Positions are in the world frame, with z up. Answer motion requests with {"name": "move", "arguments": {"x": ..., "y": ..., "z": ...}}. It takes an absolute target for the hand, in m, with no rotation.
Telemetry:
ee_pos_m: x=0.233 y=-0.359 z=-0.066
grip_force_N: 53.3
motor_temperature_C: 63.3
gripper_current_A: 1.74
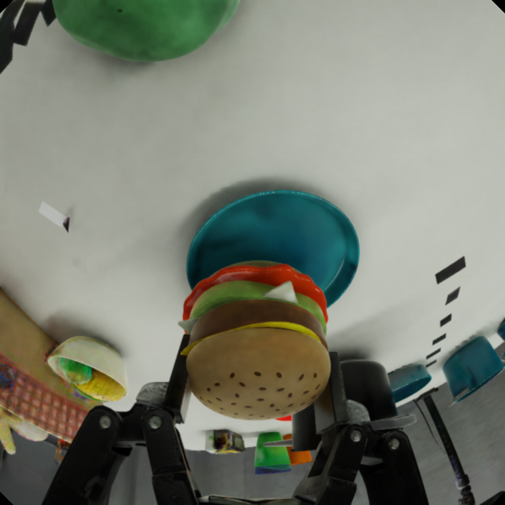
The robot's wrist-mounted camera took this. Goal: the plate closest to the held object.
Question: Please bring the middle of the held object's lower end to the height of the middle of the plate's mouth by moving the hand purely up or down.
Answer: {"name": "move", "arguments": {"x": 0.233, "y": -0.359, "z": -0.073}}
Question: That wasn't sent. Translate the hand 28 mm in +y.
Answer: {"name": "move", "arguments": {"x": 0.233, "y": -0.331, "z": -0.066}}
